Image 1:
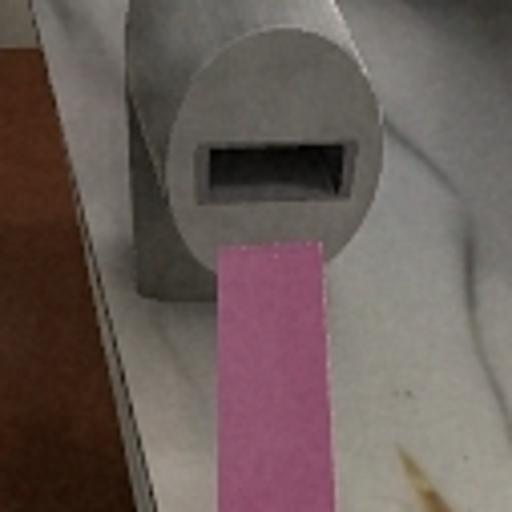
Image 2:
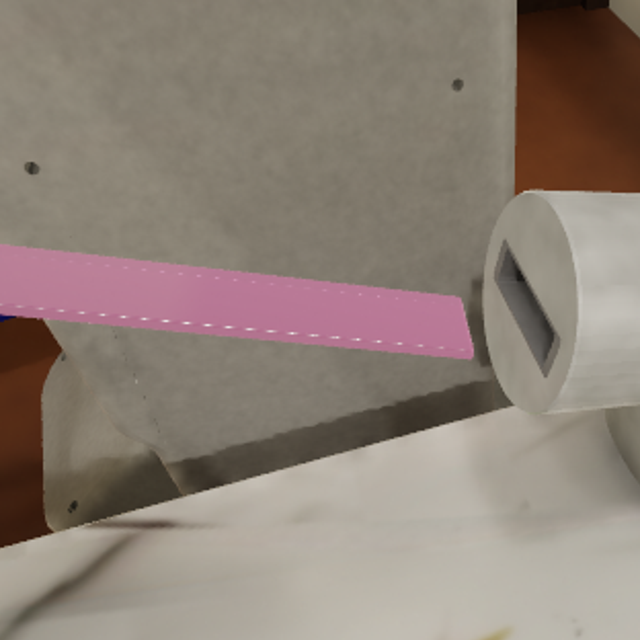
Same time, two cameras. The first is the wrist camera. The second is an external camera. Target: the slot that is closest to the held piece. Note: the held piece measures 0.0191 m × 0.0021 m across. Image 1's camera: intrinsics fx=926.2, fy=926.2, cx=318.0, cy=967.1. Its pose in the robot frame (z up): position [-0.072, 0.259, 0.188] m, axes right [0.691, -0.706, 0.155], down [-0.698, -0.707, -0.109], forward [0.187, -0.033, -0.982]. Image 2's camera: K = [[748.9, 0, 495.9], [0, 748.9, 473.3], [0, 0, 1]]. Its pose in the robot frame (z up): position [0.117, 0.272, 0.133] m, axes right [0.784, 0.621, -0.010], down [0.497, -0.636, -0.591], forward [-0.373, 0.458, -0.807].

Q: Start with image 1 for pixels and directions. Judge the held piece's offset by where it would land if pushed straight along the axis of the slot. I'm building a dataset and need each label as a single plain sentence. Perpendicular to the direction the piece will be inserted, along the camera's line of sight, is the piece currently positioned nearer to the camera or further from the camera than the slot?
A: It is positioned further from the camera.
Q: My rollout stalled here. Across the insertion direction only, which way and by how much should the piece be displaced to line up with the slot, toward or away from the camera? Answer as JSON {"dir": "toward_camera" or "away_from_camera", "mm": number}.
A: {"dir": "toward_camera", "mm": 5}
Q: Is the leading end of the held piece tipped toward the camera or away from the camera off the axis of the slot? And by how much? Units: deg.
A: Away, 5 deg
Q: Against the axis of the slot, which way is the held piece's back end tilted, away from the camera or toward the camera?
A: Toward
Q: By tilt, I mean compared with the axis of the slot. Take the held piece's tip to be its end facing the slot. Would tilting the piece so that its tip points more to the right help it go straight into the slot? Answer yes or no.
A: no
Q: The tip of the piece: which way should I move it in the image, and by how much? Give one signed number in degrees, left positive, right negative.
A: 12°
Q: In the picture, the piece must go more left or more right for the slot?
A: More right
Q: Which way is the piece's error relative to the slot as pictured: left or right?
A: Left
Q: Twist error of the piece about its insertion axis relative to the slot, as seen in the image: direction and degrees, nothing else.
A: counterclockwise 8°
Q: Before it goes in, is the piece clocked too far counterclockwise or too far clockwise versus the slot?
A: counterclockwise
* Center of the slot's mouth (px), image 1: (276, 172)
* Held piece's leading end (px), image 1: (269, 249)
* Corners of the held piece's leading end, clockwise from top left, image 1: (217, 245), (321, 240), (322, 252), (218, 257)
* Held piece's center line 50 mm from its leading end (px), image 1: (275, 453)
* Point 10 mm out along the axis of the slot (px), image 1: (290, 208)
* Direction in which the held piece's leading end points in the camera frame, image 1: [-0.04, -0.94, 0.34]
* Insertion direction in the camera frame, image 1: [-0.26, -0.91, 0.32]
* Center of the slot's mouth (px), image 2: (524, 306)
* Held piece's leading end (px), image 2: (467, 327)
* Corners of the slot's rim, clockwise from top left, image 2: (507, 247), (555, 335), (542, 368), (497, 281)
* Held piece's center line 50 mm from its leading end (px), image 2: (189, 297)
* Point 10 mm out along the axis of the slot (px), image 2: (475, 308)
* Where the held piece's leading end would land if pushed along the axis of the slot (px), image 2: (509, 325)
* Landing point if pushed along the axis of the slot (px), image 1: (258, 217)
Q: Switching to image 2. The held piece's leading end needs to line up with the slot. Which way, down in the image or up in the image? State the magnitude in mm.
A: Up, 3 mm
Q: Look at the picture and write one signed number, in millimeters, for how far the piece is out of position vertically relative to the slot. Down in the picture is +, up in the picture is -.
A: +3 mm
